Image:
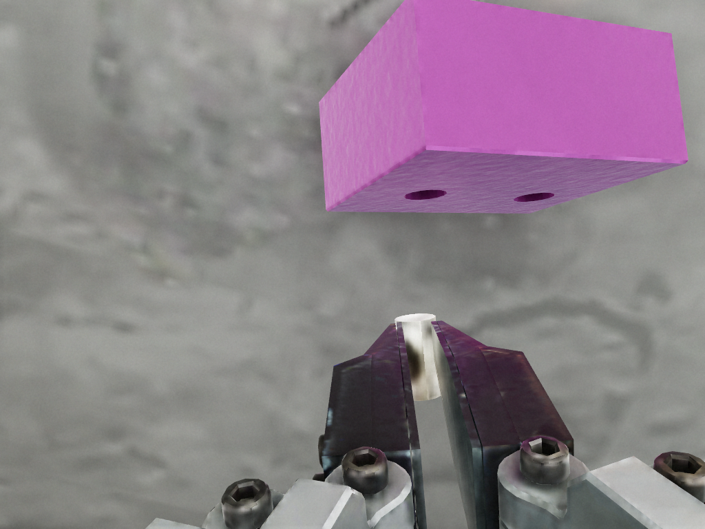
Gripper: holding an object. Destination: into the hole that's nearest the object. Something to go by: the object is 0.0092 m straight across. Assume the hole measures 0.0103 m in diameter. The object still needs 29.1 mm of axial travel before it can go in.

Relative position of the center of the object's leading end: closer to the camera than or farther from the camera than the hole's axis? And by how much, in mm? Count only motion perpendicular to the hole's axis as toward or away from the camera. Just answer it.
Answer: 6.6 mm closer
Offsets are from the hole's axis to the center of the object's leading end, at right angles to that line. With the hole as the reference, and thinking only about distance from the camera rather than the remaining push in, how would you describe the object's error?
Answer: Closer to the camera than the target
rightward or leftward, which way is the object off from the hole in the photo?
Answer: leftward
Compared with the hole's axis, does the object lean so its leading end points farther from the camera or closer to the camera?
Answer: Closer
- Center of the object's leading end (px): [414, 317]
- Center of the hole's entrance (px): [425, 194]
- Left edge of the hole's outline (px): [403, 197]
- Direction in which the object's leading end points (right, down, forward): [-0.10, -0.99, -0.09]
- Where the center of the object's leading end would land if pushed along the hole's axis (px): [404, 190]
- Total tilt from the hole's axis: 11°
